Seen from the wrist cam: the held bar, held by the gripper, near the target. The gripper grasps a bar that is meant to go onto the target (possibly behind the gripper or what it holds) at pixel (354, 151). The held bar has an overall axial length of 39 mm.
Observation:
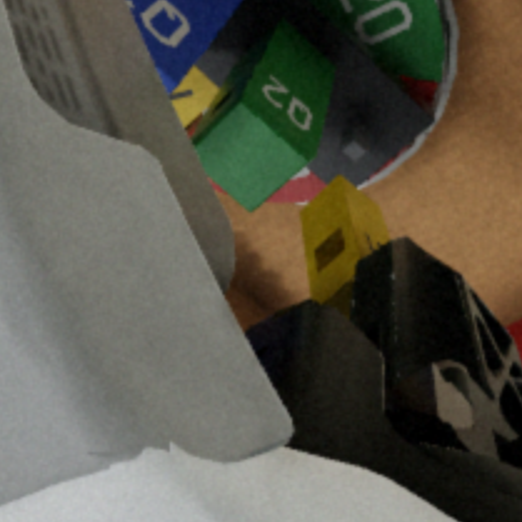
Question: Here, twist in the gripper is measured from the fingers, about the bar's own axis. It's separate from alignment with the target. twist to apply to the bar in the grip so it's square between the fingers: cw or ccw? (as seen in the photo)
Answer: cw

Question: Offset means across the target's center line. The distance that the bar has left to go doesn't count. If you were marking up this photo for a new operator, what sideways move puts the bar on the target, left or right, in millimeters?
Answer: Right, 1.7 mm

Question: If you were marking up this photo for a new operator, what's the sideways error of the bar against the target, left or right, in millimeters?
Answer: Left, 1.7 mm

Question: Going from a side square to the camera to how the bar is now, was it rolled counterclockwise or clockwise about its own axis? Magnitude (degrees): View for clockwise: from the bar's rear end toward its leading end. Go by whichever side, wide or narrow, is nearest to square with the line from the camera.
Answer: Counterclockwise, 35 deg

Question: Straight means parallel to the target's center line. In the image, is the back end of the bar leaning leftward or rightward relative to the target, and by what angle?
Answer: Rightward, 10°

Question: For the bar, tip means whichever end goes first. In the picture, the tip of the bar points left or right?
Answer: left

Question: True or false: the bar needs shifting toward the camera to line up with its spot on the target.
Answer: False

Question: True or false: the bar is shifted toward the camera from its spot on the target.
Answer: True

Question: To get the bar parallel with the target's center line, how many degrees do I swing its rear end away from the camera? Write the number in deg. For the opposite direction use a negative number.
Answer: 4

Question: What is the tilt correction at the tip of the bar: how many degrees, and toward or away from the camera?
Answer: 4° toward the camera

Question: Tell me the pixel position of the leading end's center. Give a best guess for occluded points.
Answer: [339, 209]

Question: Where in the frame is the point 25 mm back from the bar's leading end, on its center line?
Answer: [353, 265]

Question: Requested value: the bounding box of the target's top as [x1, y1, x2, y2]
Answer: [339, 138, 368, 163]

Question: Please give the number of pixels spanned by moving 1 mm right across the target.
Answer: 3.5

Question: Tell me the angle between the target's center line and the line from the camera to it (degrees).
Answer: 28 deg

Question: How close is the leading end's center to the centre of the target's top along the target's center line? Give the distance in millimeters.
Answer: 35.7 mm

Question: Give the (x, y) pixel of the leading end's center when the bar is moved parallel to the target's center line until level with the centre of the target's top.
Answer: [349, 143]

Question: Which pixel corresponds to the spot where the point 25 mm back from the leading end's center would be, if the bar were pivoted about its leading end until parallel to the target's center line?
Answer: [331, 271]
